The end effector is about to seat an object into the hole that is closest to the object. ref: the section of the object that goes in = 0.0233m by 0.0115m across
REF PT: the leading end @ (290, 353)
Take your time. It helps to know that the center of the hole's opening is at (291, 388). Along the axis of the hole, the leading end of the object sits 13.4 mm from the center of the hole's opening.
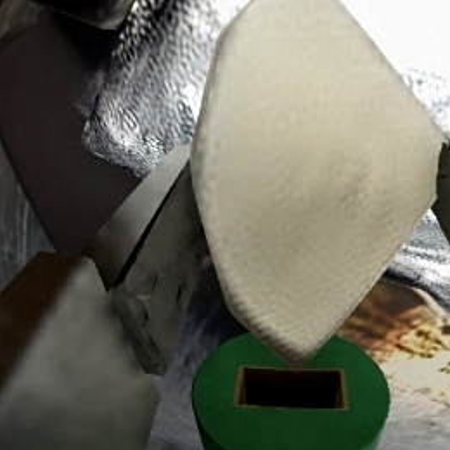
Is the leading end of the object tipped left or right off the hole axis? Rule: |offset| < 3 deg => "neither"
neither
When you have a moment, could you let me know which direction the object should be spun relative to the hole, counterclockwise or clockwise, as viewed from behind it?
Clockwise
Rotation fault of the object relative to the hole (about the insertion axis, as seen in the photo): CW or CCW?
CCW
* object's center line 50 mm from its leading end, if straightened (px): (298, 134)
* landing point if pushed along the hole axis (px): (289, 388)
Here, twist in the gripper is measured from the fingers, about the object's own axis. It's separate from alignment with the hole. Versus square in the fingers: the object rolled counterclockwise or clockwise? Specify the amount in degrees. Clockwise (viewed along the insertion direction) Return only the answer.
counterclockwise, 18 deg
